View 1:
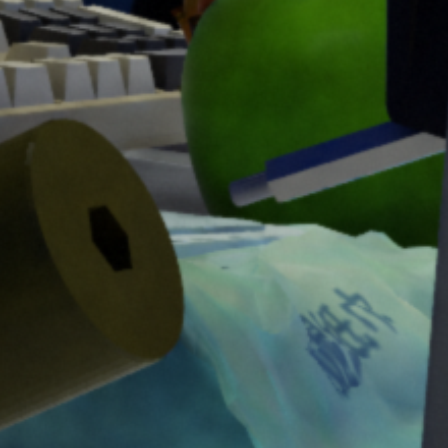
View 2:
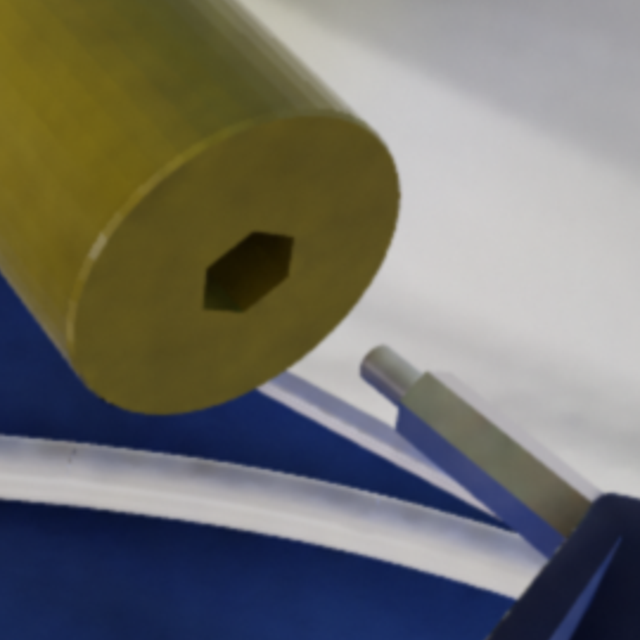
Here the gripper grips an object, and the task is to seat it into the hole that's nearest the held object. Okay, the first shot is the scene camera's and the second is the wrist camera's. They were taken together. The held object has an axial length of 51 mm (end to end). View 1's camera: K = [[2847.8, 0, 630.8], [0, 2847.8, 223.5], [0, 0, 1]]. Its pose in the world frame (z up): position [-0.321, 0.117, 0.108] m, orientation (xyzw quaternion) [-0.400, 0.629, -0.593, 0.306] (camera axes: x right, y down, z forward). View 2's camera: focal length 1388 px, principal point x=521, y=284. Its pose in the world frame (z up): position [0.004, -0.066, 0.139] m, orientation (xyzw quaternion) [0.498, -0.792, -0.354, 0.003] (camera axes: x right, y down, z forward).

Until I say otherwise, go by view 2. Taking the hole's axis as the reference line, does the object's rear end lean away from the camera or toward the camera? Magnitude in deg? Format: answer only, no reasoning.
0°
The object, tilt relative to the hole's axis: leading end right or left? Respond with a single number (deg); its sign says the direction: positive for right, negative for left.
-7
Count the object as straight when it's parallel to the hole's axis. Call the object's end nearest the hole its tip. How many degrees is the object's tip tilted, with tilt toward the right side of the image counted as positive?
-7°
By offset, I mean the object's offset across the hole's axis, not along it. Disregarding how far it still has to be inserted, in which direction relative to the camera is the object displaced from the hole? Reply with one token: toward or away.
toward
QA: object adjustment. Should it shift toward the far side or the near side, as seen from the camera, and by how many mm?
Far side, 2 mm
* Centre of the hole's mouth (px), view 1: x=110, y=238
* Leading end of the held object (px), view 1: x=233, y=194
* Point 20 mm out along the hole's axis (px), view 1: x=262, y=169
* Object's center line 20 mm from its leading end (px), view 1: x=399, y=141
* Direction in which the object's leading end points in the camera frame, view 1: [-0.93, 0.29, 0.22]
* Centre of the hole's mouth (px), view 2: x=248, y=272
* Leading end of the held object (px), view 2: x=372, y=360
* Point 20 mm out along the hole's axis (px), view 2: x=402, y=447
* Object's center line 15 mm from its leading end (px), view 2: x=525, y=484
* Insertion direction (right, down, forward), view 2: [-0.63, -0.61, 0.48]
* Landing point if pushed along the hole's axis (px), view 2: x=262, y=239
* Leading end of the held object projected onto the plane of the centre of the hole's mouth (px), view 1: x=125, y=243
